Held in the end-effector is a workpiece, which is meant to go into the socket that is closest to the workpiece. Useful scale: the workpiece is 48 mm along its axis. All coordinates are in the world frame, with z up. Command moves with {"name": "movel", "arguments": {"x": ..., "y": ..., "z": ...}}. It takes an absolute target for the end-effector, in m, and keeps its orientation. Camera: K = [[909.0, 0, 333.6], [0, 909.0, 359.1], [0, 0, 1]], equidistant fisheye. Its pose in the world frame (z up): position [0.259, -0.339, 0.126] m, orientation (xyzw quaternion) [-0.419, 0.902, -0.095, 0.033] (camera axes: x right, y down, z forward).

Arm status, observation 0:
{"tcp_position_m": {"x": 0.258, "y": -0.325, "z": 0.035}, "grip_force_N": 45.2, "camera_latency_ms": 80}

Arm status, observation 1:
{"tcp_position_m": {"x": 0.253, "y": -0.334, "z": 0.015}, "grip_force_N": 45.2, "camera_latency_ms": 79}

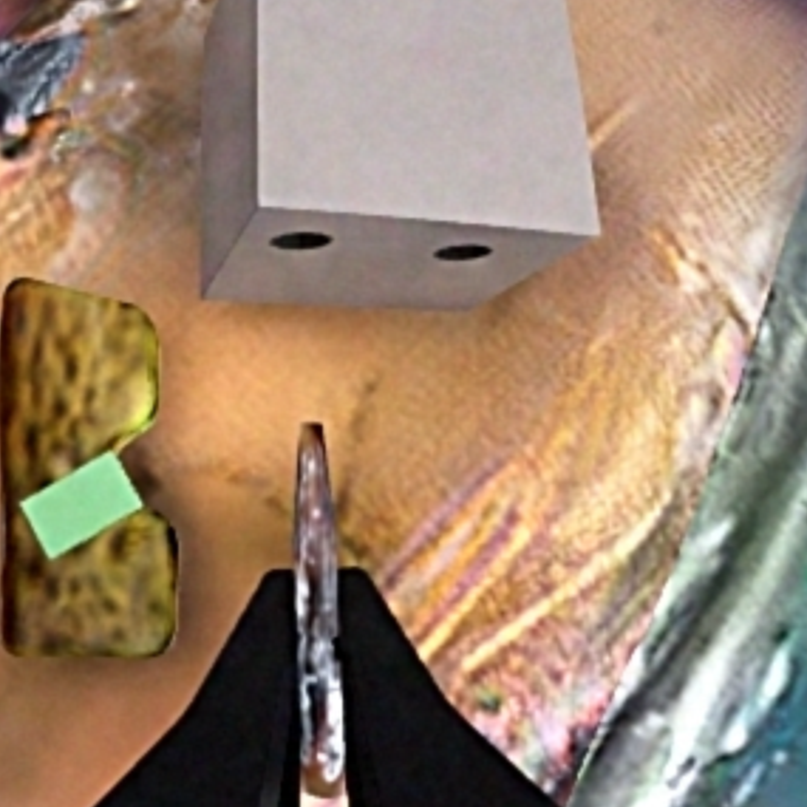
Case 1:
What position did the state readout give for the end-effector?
{"x": 0.253, "y": -0.334, "z": 0.015}
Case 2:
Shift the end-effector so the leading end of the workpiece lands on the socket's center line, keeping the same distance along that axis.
{"name": "movel", "arguments": {"x": 0.253, "y": -0.334, "z": 0.012}}
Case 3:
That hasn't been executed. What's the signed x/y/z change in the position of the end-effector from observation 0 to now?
{"x": -0.005, "y": -0.009, "z": -0.020}
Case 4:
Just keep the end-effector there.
{"name": "movel", "arguments": {"x": 0.253, "y": -0.334, "z": 0.015}}
